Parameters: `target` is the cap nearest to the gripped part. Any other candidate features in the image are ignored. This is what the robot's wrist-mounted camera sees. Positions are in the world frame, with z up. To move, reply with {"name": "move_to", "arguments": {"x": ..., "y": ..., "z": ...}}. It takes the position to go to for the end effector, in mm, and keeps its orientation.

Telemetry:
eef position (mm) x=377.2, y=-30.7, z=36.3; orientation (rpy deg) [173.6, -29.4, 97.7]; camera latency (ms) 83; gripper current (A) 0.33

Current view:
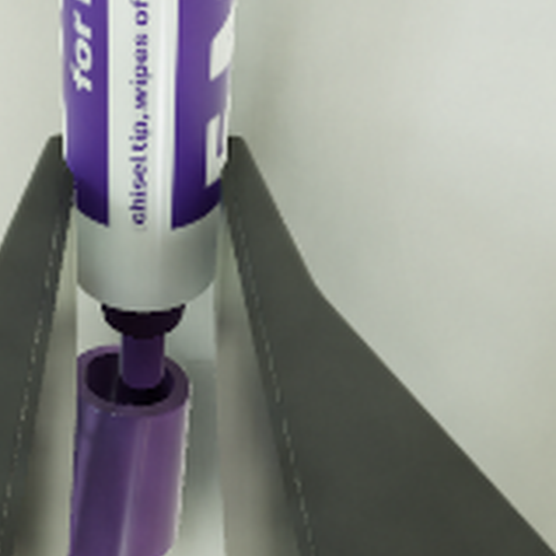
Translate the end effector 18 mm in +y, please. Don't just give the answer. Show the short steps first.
Now at x=377.2, y=-30.7, z=36.3
Move by x=0.0, y=18.0, z=0.0
x: 377.2 + 0.0 = 377.2
y: -30.7 + 18.0 = -12.7
z: 36.3 + 0.0 = 36.3
So: {"name": "move_to", "arguments": {"x": 377.2, "y": -12.7, "z": 36.3}}
